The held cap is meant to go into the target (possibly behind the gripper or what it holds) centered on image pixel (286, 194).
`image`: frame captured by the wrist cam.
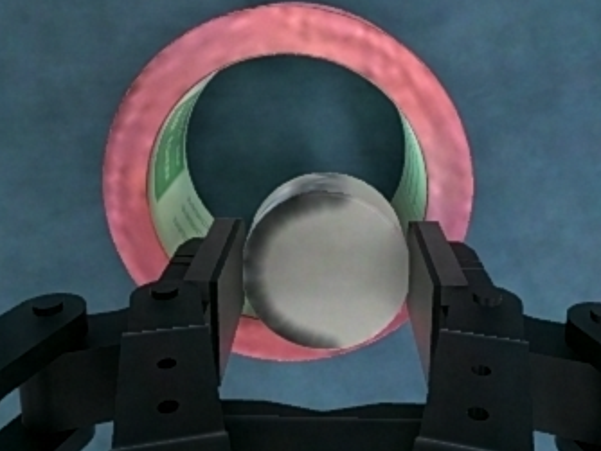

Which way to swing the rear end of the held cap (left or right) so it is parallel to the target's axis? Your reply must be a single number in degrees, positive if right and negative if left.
0
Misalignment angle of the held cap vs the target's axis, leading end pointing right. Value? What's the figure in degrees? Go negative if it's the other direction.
0
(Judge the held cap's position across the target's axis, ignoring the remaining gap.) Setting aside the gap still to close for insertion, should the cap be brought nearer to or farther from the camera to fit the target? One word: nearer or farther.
nearer
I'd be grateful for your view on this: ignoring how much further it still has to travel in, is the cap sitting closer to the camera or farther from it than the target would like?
farther
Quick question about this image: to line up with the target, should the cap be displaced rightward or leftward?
It should be displaced leftward.
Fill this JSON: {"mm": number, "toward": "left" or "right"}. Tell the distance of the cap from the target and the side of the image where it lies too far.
{"mm": 11.7, "toward": "right"}
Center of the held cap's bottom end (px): (326, 245)
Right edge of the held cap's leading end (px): (402, 252)
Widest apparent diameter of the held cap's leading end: 154 px
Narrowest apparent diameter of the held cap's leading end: 144 px
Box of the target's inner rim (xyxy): [146, 53, 427, 322]
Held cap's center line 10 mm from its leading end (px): (325, 260)
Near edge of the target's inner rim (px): (298, 52)
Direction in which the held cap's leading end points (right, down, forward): [0.02, -0.19, 0.98]
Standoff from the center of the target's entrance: 4.9 mm
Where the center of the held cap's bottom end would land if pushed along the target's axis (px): (326, 238)
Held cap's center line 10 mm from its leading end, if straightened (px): (325, 260)
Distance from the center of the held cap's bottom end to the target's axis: 16.5 mm
